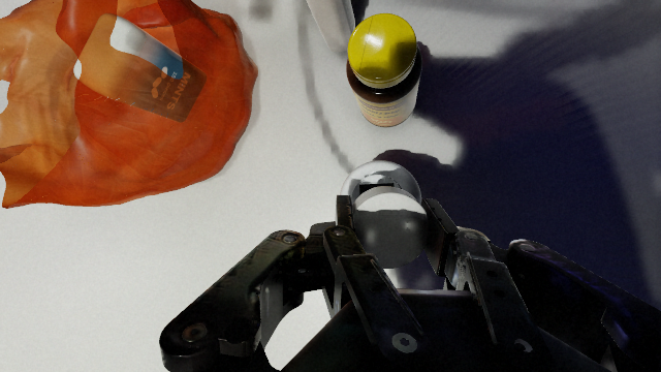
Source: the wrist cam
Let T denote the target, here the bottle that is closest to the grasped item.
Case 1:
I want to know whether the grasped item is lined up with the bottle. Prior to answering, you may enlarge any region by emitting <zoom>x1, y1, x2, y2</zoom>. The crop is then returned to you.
<zoom>330, 150, 470, 290</zoom>
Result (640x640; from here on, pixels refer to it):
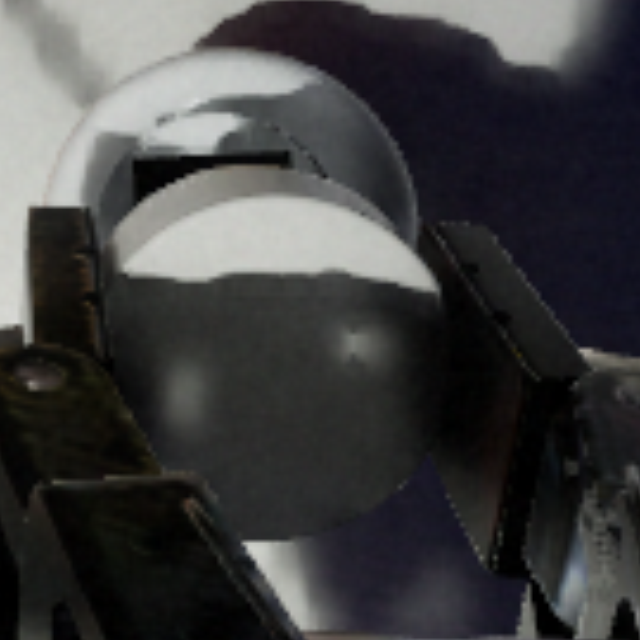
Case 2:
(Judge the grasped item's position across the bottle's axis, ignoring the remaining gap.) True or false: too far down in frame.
True
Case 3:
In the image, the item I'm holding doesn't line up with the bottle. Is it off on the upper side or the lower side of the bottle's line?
lower
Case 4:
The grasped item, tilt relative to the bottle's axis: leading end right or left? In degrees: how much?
11° left
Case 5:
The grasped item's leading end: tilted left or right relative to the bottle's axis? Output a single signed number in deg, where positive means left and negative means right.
11
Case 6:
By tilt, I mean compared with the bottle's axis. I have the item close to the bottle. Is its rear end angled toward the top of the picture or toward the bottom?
Bottom
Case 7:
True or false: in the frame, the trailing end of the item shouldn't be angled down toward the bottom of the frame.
True
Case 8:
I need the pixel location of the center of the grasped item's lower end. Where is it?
(243, 316)
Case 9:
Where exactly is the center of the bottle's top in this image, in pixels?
(214, 232)
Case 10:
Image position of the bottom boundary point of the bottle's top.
(215, 353)
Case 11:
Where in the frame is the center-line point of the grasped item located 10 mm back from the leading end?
(258, 350)
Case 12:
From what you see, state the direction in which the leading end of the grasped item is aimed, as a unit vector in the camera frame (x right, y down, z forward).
[0.00, -0.27, 0.96]
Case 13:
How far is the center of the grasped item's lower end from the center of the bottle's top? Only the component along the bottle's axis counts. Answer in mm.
Unclear when looking along the axis: about 18 to 39 mm. A look from the side would settle it.
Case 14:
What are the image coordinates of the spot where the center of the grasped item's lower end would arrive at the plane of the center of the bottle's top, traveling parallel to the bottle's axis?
(252, 304)
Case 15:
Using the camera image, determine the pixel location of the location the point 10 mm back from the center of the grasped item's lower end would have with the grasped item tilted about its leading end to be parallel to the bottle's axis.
(239, 321)
